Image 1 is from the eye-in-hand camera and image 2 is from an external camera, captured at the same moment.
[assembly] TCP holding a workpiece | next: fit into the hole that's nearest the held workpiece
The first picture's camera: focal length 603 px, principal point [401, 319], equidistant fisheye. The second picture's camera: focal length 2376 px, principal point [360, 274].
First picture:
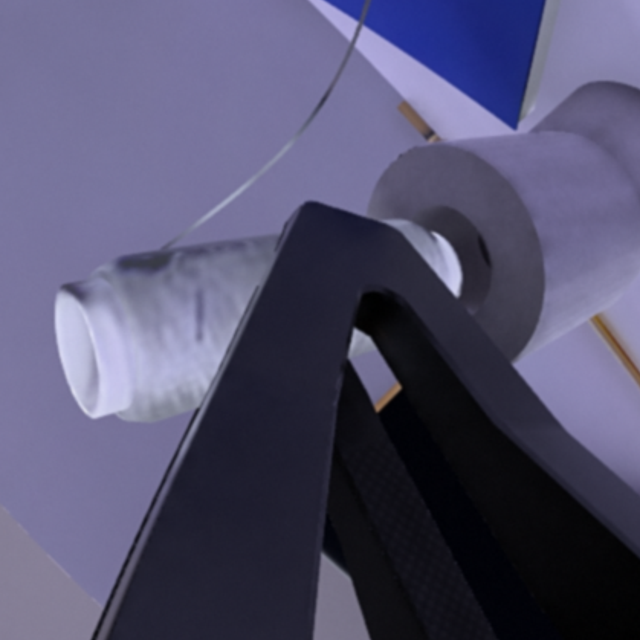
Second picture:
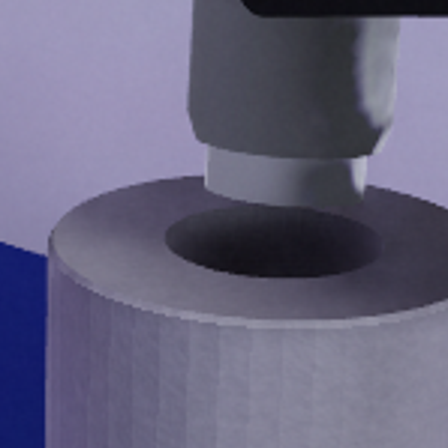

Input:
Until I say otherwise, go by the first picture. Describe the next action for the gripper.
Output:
Tilt the workpiece's rear end 4.4 deg toward the bottom of the picture and 5.9 deg to the far side, pivoting on its leading end. Move the workpiece 0.7 mm toward the top of the picture. Then push it straight in.
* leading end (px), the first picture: [426, 273]
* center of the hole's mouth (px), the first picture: [443, 263]
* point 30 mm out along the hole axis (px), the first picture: [300, 312]
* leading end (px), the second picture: [284, 192]
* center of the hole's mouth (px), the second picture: [274, 240]
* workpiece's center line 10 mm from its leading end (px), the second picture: [291, 84]
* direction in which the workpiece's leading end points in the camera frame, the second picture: [-0.07, 0.97, 0.22]
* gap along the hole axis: 4.8 mm
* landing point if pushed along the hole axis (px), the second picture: [281, 242]
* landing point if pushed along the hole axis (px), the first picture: [445, 267]

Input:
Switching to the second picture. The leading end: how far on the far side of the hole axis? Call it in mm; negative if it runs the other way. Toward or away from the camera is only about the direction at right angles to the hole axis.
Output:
-0.4

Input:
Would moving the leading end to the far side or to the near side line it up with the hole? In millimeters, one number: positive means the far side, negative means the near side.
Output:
0.4
